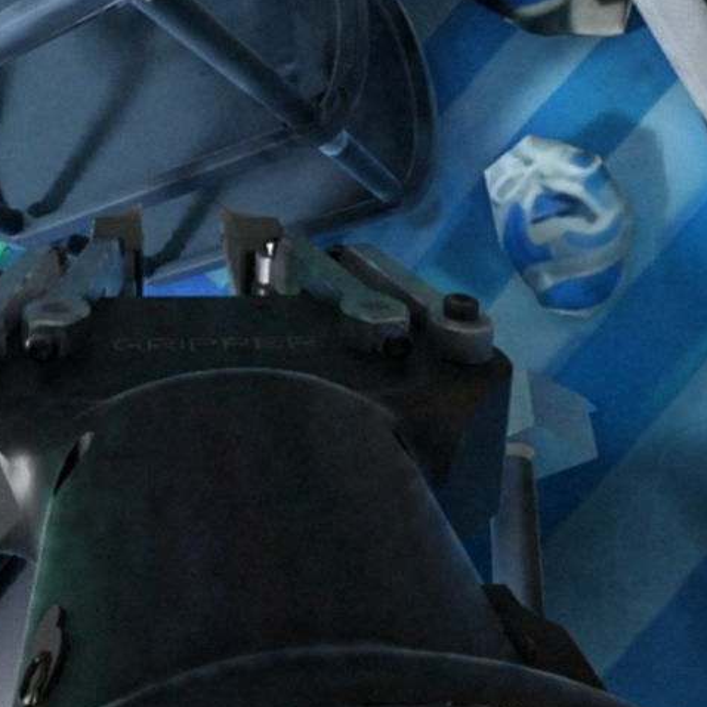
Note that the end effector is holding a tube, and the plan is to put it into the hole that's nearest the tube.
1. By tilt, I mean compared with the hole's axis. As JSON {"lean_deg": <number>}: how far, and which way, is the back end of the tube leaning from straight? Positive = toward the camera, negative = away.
{"lean_deg": 3}
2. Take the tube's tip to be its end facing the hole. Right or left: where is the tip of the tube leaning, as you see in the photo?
right
